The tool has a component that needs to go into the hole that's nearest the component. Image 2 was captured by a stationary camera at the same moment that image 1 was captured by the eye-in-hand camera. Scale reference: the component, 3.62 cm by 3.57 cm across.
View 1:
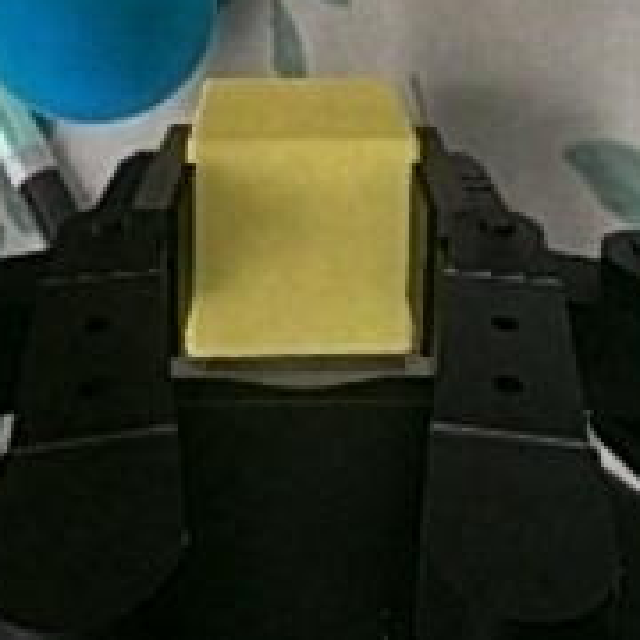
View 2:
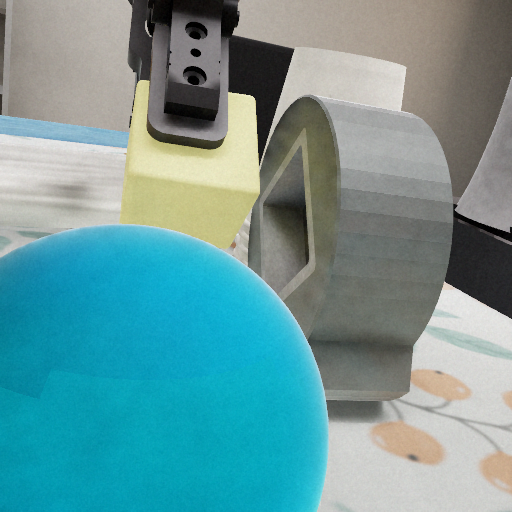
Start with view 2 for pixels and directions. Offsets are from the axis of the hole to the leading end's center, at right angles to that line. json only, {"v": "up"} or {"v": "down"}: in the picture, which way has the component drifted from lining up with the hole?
{"v": "up"}

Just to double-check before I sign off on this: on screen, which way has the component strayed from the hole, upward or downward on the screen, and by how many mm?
Upward, 14.9 mm

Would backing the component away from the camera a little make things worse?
Yes

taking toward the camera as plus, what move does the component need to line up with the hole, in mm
+8.2 mm

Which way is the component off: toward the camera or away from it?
Away from the camera, 8.2 mm.
